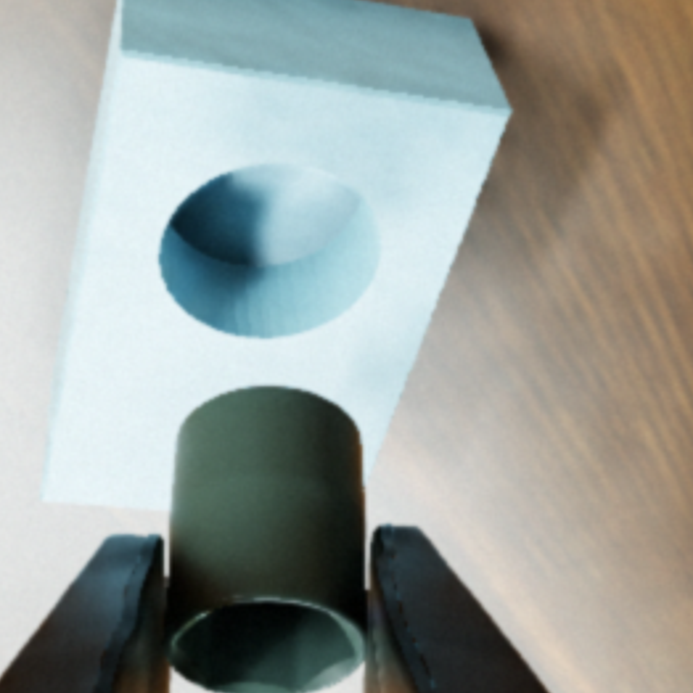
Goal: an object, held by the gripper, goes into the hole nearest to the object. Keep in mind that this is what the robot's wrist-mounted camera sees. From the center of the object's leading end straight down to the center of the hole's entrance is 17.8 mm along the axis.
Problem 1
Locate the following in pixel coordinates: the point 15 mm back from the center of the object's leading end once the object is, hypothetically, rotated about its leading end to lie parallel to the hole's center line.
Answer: [283, 589]
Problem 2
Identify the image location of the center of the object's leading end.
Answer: [269, 441]
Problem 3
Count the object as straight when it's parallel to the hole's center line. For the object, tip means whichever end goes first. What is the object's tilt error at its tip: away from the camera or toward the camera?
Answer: The tip is off by 5° toward the camera.
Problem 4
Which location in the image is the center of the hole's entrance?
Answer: [271, 255]
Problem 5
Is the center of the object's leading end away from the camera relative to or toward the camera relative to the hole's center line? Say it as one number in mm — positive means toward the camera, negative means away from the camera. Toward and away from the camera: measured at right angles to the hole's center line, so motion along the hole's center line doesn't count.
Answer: -6.0
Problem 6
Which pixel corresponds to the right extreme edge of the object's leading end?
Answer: [361, 436]
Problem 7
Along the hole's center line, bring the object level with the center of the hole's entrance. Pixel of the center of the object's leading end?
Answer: [255, 304]
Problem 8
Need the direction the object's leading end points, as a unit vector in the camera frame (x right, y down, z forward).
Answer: [-0.02, -0.64, 0.77]
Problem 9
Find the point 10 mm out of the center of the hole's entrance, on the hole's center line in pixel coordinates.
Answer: [280, 326]
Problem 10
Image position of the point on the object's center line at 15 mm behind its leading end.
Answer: [267, 601]
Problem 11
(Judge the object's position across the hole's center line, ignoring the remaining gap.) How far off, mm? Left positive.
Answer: 2.1 mm
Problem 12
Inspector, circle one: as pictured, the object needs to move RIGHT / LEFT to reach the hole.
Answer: Right
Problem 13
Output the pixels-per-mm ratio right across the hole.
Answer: 10.4
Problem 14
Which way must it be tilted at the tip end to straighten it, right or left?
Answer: left
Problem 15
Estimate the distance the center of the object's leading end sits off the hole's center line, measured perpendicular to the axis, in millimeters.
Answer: 6.4 mm
